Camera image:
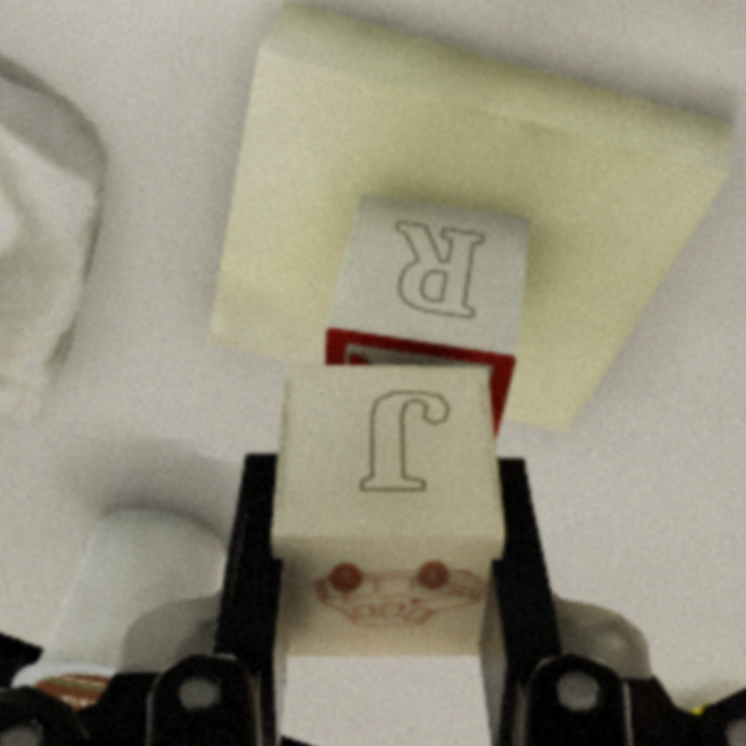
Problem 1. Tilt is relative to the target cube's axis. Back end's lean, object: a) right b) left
a
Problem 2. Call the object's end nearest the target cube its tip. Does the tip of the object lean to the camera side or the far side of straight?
It leans to the far side, by 7°.
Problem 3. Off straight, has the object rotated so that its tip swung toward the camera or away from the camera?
Away from the camera
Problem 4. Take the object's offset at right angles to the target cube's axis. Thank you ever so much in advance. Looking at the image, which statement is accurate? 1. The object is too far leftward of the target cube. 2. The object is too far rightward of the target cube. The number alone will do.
1
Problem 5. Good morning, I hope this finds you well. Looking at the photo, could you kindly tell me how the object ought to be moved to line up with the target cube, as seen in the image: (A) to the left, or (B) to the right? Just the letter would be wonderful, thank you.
B
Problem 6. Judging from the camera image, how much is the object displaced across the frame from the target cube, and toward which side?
3.7 mm toward the left
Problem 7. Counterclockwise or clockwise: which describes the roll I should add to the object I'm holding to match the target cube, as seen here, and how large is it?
Clockwise, 3°.
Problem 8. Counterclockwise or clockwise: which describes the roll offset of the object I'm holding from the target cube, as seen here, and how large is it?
Counterclockwise, 3°.
